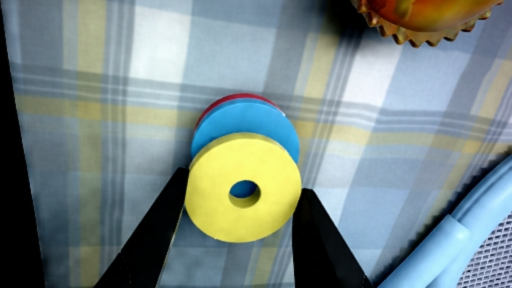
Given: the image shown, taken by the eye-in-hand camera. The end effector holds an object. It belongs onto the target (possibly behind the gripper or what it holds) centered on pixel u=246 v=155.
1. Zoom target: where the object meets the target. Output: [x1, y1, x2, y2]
[130, 68, 350, 288]
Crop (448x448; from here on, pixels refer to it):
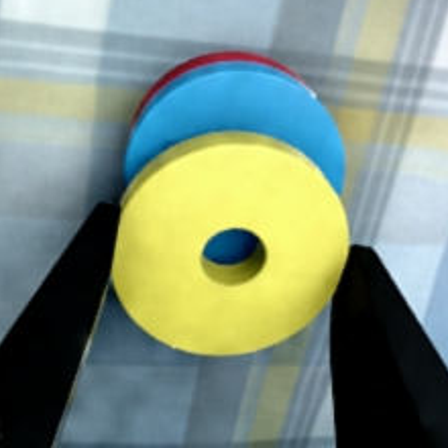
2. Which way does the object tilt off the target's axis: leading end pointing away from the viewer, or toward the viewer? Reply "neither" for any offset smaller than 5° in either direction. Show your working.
Leading end at [228, 237]
10 mm back along its center line: [235, 264]
If it were straight, that would be at [233, 266]
The difference has a component of 1.3 px toward the viewer
At about 4.72 px/mm, that's 1.3 / 4.72 = 0.3 mm
Its rear end leans asin(0.3 / 10) = 2° that way, so its leading end points away from the viewer
Final answer: neither
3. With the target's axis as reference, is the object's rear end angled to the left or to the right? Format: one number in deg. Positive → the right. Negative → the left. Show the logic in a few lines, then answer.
Leading end at [228, 237]
10 mm back along its center line: [235, 264]
If it were straight, that would be at [233, 266]
The difference has a component of 2.0 px to the right
At about 5.62 px/mm, that's 2.0 / 5.62 = 0.4 mm
Its rear end leans asin(0.4 / 10) = 2° that way, so its leading end points to the left
Final answer: 2
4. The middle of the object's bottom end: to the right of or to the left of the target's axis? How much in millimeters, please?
4.1 mm left
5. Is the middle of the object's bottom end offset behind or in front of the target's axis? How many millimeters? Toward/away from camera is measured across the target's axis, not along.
9.3 mm behind
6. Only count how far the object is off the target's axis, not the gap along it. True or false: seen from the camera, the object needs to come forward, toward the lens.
True
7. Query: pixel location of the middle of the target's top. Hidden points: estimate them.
[237, 179]
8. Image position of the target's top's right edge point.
[346, 155]
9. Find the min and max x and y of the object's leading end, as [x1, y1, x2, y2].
[112, 130, 337, 331]
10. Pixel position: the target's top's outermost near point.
[215, 71]
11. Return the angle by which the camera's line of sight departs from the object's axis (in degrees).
30
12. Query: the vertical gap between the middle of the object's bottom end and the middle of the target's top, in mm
5.4
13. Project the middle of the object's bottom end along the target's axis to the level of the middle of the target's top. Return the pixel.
[226, 223]
